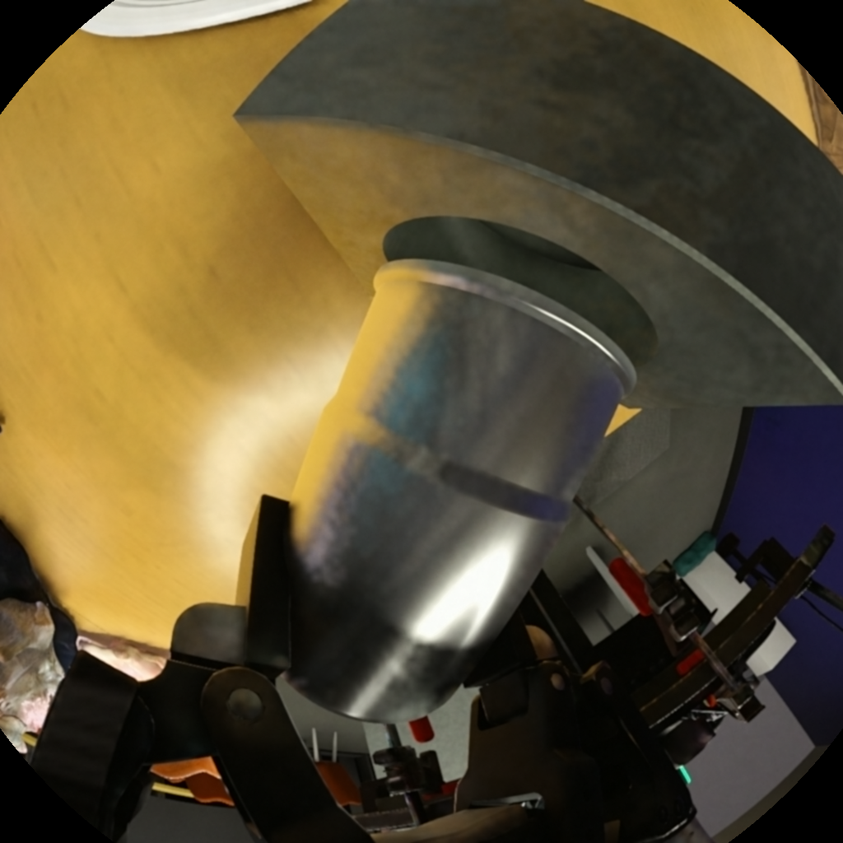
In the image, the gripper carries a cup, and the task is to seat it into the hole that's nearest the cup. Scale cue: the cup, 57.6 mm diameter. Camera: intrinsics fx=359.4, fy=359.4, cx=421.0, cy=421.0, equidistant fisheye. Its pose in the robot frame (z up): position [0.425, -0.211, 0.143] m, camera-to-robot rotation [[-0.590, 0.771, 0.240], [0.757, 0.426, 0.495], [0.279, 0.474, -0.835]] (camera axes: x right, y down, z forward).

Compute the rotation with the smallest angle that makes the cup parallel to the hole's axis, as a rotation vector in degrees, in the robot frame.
[0, -1, 0]
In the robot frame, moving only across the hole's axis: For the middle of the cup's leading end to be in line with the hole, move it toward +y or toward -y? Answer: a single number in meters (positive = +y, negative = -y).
-0.0015
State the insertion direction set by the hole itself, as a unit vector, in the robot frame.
[-0.95, -0.12, -0.28]
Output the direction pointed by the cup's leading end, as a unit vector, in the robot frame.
[-0.96, -0.11, -0.26]
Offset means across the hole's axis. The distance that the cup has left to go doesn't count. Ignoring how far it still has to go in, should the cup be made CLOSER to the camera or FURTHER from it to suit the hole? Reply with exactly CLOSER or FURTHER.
CLOSER
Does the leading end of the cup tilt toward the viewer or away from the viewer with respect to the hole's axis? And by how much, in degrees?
0°
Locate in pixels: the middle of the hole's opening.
(515, 306)
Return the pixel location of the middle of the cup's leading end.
(504, 333)
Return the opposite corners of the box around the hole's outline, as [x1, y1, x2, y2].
[382, 216, 658, 368]
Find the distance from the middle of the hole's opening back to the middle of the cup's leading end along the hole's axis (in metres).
0.0057
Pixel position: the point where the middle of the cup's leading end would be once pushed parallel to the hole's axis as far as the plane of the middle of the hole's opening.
(513, 310)
